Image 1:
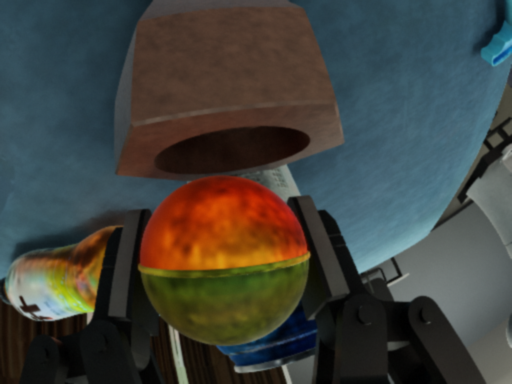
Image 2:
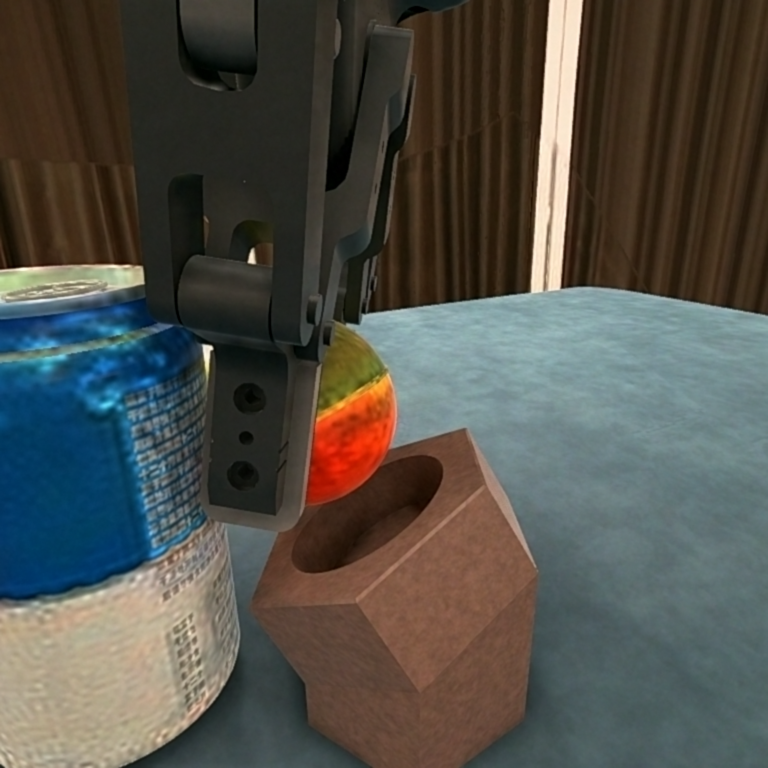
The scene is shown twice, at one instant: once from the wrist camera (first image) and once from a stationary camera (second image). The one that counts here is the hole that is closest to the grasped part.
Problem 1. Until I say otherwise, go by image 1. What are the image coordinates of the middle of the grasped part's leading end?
[218, 178]
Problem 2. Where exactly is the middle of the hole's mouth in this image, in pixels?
[232, 156]
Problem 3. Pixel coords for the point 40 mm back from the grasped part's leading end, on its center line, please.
[229, 310]
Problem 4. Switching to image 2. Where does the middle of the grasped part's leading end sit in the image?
[345, 489]
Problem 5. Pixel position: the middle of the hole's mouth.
[366, 508]
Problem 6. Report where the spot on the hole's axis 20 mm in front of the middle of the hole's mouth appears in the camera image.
[325, 446]
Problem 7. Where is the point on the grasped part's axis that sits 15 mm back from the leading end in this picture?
[320, 441]
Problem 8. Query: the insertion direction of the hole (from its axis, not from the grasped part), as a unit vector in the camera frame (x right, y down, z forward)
[0.51, 0.83, 0.22]
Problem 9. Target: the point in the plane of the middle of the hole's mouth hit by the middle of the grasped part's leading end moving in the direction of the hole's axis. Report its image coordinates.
[356, 505]
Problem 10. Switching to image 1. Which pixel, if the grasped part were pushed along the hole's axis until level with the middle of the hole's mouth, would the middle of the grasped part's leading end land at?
[215, 161]
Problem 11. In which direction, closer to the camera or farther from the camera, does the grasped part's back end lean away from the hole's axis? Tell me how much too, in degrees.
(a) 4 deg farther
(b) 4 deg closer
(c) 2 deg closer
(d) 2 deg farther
b
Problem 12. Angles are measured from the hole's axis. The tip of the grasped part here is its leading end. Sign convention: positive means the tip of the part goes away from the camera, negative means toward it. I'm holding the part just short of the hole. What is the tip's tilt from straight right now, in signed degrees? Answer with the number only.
4
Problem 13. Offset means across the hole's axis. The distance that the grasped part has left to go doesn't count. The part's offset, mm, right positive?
-5 mm
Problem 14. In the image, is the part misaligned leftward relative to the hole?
Yes
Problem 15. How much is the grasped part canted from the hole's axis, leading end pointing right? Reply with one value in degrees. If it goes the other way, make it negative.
5
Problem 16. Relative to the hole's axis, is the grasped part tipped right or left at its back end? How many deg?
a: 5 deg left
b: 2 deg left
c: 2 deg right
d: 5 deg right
a
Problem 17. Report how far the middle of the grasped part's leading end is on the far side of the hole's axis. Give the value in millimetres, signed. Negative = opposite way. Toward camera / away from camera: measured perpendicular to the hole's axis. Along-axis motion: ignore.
3
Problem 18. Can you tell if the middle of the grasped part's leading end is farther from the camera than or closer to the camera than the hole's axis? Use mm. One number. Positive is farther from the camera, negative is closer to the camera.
3
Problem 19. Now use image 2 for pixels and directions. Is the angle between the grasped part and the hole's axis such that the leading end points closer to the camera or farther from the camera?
Closer
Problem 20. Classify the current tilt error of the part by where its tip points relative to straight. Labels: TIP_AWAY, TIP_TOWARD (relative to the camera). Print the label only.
TIP_TOWARD
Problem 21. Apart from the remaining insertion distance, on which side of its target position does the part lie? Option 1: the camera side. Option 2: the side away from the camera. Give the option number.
2
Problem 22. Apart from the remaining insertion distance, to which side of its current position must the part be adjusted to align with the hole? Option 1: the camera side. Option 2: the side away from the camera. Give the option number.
1
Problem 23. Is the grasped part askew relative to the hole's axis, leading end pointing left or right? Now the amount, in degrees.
Left, 5 deg
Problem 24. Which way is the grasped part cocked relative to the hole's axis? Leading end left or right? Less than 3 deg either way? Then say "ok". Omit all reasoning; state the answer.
Left
